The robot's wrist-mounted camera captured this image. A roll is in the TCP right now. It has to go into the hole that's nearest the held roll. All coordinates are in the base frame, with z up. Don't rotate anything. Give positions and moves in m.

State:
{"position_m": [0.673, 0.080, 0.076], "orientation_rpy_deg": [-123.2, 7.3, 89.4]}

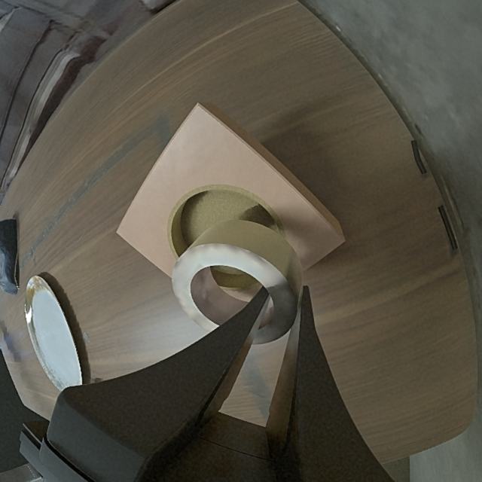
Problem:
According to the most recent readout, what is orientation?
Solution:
[-123.2, 7.3, 89.4]
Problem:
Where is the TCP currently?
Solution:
[0.673, 0.080, 0.076]
